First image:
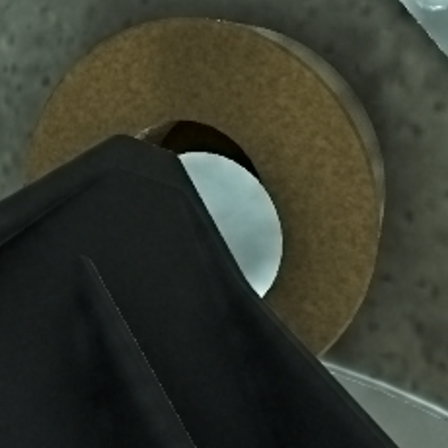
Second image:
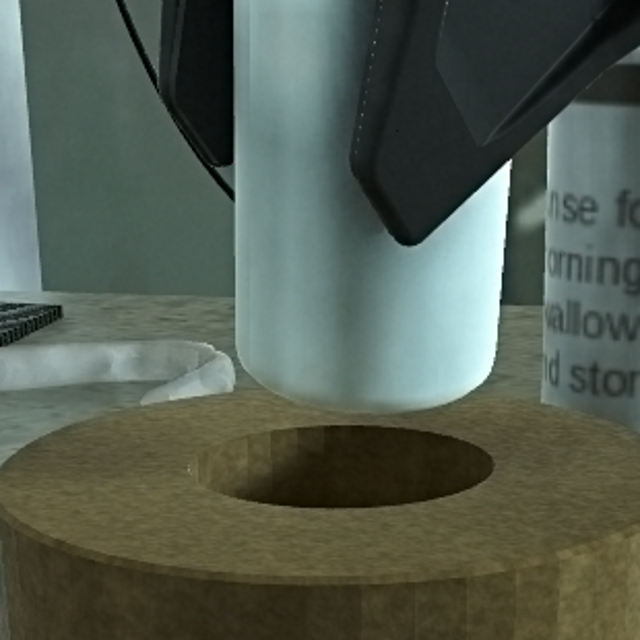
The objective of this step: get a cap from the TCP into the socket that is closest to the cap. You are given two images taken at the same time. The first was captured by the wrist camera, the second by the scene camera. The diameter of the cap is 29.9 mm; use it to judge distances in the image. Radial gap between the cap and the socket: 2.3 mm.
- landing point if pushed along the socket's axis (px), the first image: [224, 216]
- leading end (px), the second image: [365, 366]
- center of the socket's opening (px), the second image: [342, 463]
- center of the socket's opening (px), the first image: [183, 202]
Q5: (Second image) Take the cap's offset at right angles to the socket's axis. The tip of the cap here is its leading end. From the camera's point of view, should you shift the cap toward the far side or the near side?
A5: The near side
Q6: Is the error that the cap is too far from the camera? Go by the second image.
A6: Yes
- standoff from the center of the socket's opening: 9.3 mm
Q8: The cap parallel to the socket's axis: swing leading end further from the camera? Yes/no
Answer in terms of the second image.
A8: no
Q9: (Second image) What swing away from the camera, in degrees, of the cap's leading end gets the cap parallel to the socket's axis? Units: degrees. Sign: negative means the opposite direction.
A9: -10.7
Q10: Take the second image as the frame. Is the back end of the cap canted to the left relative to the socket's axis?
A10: no
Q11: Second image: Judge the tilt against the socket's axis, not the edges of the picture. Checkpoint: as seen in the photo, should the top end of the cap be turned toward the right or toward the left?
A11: left
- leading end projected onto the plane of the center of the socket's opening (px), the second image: [366, 443]
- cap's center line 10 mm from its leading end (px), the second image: [368, 284]
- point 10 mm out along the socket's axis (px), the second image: [341, 376]
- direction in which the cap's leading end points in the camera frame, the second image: [-0.07, 0.86, 0.51]
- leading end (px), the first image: [211, 227]
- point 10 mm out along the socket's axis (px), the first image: [167, 214]
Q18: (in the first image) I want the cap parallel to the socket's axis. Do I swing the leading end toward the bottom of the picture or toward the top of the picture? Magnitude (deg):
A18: 3.5 degrees down
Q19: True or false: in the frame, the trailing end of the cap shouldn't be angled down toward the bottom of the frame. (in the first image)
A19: True
